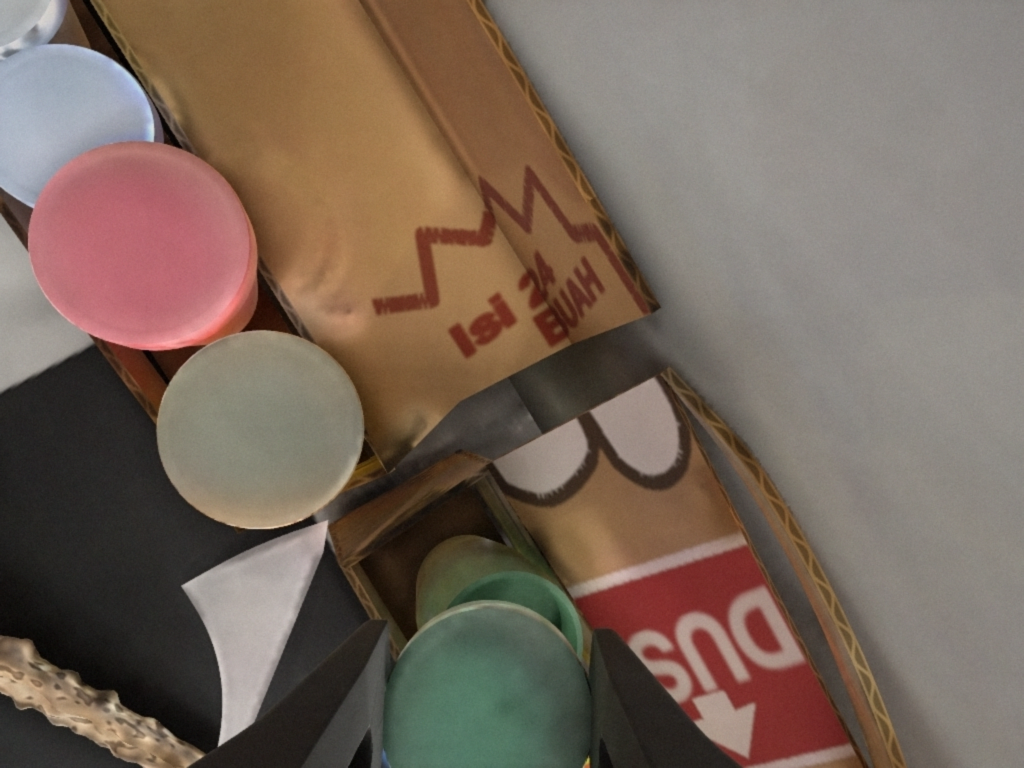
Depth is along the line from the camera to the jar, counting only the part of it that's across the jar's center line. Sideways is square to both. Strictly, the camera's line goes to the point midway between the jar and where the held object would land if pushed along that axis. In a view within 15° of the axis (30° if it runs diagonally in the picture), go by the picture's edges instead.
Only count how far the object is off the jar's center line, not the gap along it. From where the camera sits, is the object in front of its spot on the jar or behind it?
behind

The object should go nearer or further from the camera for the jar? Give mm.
Nearer, 2 mm.

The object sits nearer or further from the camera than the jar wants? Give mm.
Further, 2 mm.

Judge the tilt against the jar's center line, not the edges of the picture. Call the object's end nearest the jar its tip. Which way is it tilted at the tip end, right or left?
right

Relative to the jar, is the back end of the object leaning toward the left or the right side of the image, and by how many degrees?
Toward the left side, 6 degrees

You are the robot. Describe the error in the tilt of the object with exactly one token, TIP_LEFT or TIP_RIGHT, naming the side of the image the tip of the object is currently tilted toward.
TIP_RIGHT

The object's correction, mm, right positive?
7 mm

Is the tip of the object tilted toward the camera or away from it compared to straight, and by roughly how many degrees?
Away from the camera, 13°
